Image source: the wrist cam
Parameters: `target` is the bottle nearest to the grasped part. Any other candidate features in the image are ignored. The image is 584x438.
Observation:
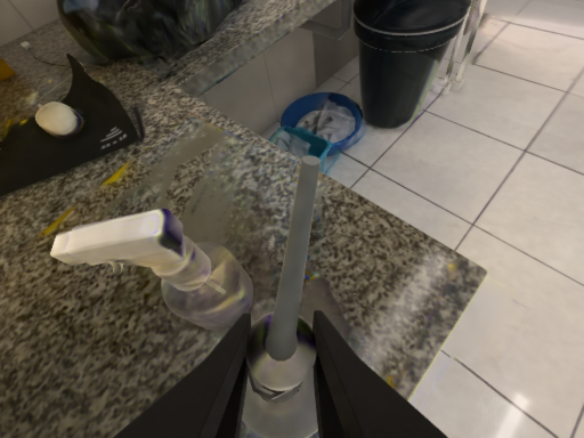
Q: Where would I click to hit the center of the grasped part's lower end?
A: [280, 354]
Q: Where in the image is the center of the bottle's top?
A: [270, 369]
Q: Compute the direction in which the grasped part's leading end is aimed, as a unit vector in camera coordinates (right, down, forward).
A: [-0.04, 0.56, 0.83]
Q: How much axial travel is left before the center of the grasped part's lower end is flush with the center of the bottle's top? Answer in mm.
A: Unclear when looking along the axis: probably 1 to 15 mm. A look from the side would settle it.
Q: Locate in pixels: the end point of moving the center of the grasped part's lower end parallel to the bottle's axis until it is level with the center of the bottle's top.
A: [282, 355]
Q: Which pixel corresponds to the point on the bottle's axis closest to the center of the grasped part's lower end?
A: [268, 369]
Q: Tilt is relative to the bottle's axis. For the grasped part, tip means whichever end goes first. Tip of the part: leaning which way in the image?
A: Left
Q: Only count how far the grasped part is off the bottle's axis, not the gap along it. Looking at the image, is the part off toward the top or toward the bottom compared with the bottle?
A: It's off toward the top of the image.
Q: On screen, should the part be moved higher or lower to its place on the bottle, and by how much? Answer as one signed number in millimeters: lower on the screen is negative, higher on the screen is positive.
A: -5 mm
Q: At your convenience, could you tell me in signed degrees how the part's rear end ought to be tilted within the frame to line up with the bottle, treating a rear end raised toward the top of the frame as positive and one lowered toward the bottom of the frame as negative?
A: -3°
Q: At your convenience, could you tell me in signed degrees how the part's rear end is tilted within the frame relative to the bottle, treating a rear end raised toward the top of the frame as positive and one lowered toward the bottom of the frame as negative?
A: +3°
